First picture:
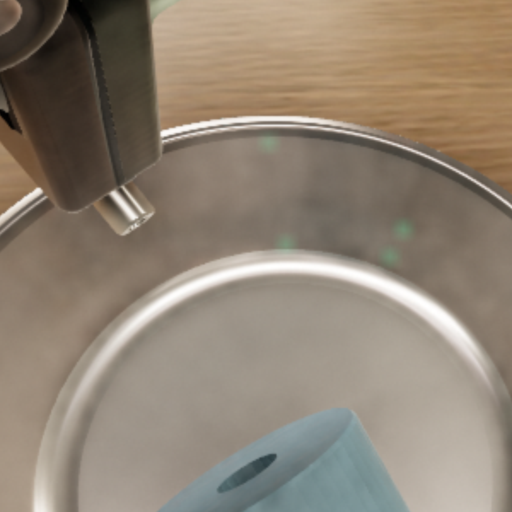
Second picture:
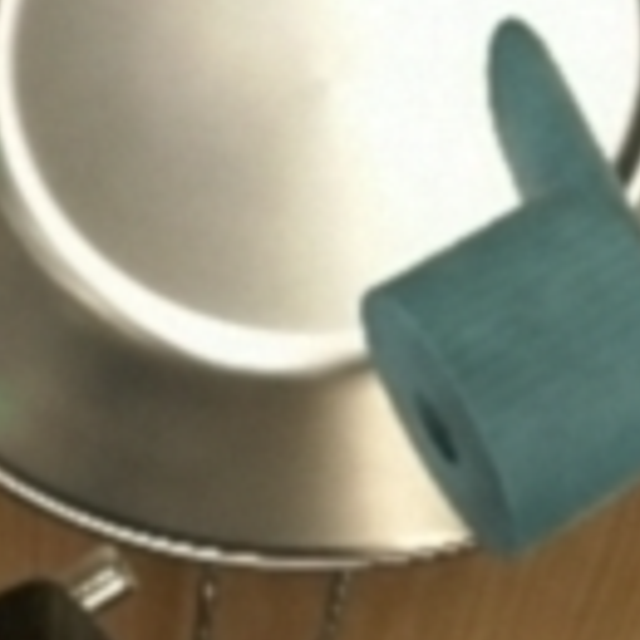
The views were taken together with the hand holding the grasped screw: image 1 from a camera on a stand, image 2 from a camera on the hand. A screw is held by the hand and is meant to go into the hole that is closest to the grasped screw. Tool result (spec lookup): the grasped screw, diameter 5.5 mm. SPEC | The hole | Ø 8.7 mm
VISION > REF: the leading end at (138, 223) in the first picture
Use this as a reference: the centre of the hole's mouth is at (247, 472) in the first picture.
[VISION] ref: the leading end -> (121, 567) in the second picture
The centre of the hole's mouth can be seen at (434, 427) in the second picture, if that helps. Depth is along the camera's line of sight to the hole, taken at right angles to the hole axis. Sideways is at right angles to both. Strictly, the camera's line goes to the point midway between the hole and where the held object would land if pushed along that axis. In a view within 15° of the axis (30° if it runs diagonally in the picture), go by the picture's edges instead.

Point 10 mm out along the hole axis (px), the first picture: (208, 407)
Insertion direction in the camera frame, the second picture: [0.89, -0.46, 0.04]
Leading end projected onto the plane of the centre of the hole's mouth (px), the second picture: (427, 401)
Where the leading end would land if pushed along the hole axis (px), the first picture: (273, 455)
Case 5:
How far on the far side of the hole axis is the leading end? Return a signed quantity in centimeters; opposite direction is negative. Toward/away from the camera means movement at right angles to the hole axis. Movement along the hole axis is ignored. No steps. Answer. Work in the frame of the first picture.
+0.02
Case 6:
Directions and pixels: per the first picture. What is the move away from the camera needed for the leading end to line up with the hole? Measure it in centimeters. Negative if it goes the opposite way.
-0.02
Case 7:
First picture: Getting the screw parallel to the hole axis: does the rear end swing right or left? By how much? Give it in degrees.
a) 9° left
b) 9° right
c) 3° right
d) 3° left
b
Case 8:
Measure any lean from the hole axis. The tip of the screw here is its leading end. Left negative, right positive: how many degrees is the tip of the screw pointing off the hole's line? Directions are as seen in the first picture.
9°
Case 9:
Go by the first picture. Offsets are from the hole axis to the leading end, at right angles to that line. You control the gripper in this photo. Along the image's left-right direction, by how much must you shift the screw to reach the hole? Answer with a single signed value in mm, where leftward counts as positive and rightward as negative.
+4.0 mm
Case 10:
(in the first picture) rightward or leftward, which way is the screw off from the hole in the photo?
rightward
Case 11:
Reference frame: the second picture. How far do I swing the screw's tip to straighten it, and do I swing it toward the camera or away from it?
8°, away from the camera
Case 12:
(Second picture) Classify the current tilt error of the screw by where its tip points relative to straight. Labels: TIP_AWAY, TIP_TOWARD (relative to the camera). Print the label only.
TIP_TOWARD
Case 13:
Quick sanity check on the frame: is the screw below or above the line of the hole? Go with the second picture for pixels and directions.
Above
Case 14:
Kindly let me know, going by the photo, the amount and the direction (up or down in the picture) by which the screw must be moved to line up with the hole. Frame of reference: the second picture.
Down, 2.7 mm
